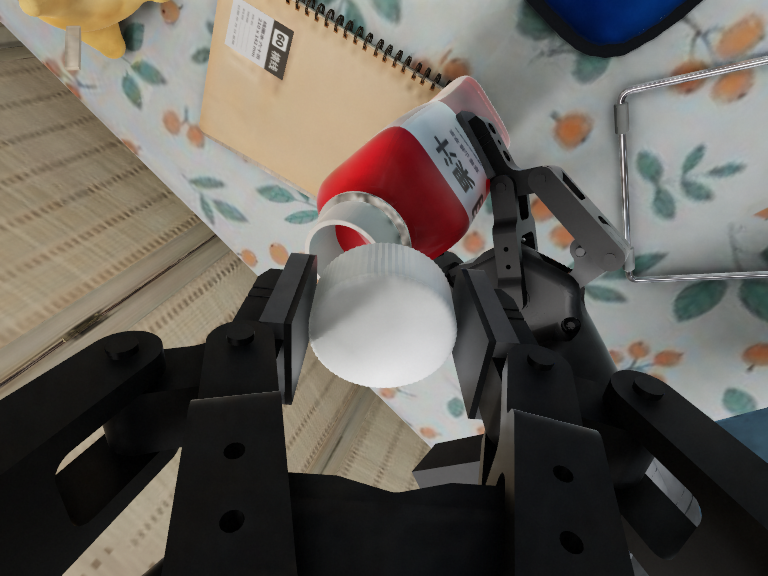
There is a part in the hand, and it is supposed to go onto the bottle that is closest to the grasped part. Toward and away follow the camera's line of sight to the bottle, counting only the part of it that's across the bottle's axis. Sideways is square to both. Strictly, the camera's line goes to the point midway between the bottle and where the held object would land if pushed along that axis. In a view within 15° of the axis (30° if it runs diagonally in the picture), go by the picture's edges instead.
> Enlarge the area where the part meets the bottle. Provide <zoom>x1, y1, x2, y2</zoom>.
<zoom>270, 130, 620, 480</zoom>
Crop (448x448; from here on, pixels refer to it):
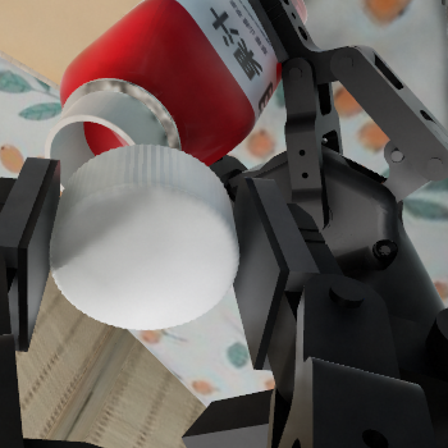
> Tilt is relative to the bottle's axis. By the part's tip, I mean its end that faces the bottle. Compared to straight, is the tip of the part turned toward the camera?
No
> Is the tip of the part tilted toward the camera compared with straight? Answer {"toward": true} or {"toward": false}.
{"toward": false}
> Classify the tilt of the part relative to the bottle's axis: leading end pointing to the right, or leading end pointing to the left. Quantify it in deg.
17° left
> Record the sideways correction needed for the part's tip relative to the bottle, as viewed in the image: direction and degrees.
Right, 17°
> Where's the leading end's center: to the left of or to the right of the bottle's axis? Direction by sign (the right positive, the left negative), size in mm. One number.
+18
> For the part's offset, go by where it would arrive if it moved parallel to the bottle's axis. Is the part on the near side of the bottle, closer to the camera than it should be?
Yes
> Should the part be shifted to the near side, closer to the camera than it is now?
No
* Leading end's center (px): (144, 220)
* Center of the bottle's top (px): (94, 168)
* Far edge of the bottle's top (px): (71, 202)
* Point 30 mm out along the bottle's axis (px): (41, 228)
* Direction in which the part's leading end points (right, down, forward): [0.01, -0.57, 0.82]
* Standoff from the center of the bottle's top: 24 mm
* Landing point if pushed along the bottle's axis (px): (177, 169)
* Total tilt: 21°
